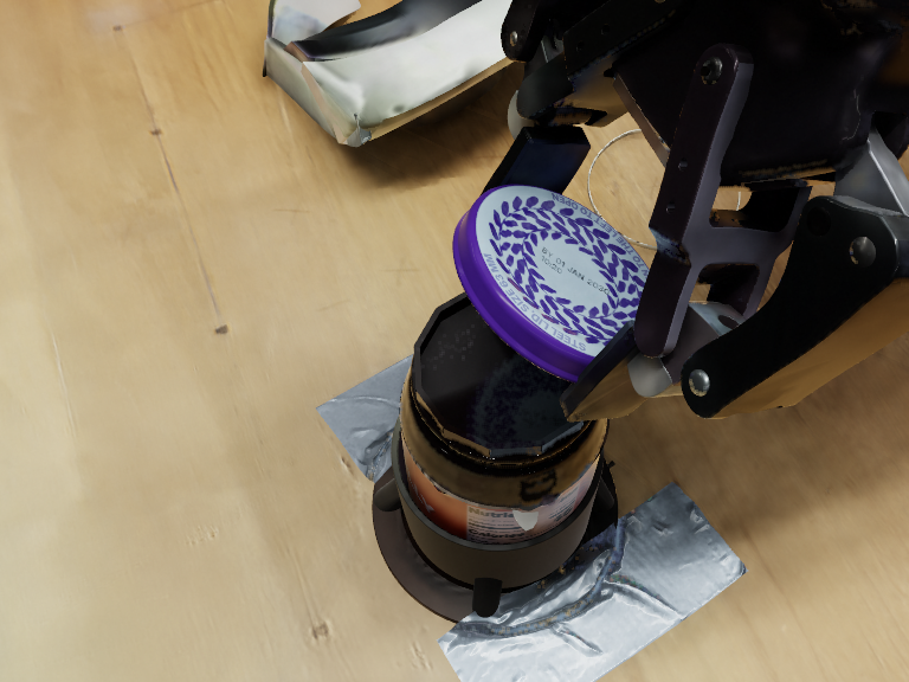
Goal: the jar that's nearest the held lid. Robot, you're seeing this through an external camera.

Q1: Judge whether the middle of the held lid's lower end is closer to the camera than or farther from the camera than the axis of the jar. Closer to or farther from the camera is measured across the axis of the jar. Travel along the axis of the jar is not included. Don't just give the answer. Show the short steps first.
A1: Bottom at (555, 290), jar at (506, 361)
Gap along the axis ≈ 37.8 mm
Pushed straight on, it lands at (545, 354)
Its miss has a component of 11.5 px farther from the camera
Scale that way ≈ 2.81 px/mm
Offset = 11.5 / 2.81 = 4.1 mm
Answer: farther
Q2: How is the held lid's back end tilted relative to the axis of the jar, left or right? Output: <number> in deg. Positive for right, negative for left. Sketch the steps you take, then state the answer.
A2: Bottom at (555, 290)
10 mm back along its center line: (575, 267)
If it were straight, that would be at (558, 270)
The difference has a component of 17.0 px right
At about 3.71 px/mm, that's 17.0 / 3.71 = 4.6 mm
Its back end leans asin(4.6 / 10) = 27° that way, so its bottom points left
Answer: 27
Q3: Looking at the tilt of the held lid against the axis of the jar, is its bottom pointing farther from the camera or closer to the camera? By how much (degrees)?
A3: 18 deg closer
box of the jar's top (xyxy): [413, 282, 602, 449]
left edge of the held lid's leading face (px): (452, 235)
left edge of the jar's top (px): (412, 350)
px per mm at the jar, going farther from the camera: 2.8
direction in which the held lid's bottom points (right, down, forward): [-0.48, 0.59, 0.65]
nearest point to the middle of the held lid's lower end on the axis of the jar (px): (512, 297)
